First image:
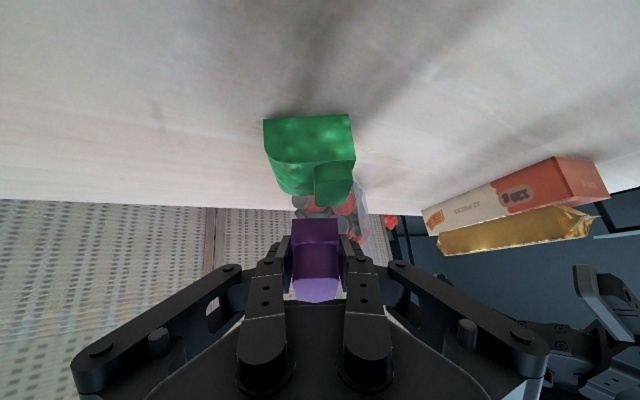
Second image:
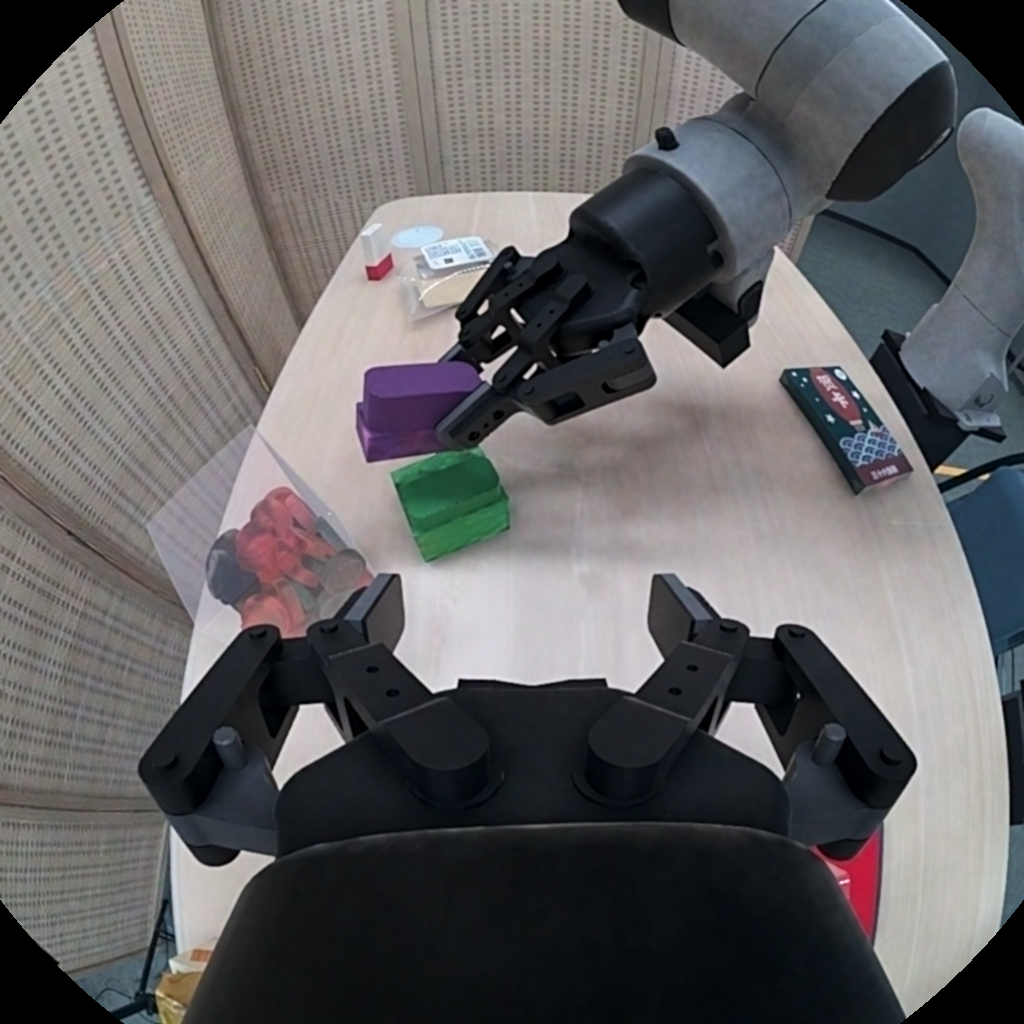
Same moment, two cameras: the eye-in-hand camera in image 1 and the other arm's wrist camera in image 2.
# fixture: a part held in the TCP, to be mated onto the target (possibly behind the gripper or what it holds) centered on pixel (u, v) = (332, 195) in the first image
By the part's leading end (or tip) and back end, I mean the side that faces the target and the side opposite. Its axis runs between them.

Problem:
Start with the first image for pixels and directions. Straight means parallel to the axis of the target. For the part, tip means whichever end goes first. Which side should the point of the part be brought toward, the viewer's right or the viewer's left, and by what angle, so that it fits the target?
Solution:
The viewer's left, 3.0°

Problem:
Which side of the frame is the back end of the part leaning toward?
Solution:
Left

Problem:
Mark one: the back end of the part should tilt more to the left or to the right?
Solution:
right

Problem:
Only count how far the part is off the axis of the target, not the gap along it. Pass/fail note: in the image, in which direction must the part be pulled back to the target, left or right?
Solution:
Right

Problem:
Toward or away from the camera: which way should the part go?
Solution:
Toward the camera

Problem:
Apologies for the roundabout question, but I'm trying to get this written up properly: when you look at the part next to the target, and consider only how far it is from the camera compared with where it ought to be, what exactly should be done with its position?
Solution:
Move it closer to the camera

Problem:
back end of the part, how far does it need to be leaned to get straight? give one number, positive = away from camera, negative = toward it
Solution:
+18.6°
